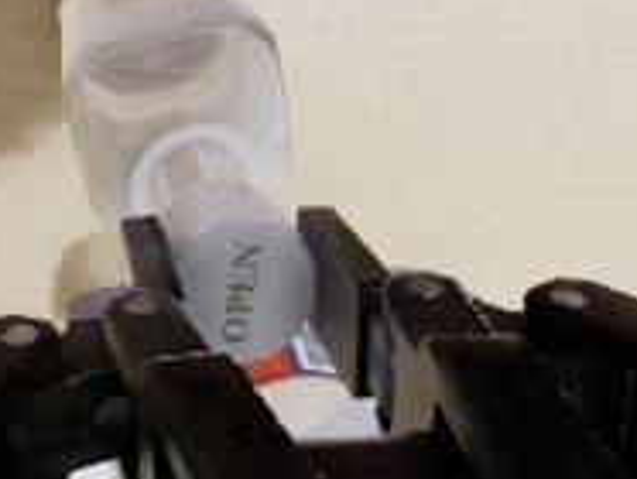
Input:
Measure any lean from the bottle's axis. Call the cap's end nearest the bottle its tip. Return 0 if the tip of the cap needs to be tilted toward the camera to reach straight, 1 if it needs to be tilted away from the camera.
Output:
0
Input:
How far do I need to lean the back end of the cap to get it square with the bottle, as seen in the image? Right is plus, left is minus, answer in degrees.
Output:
-3°
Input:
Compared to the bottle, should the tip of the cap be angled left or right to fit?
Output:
Right.
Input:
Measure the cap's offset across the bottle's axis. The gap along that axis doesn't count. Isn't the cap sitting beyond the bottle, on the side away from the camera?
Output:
Yes
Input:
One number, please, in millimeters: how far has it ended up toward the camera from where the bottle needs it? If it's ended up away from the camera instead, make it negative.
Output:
-2.7 mm
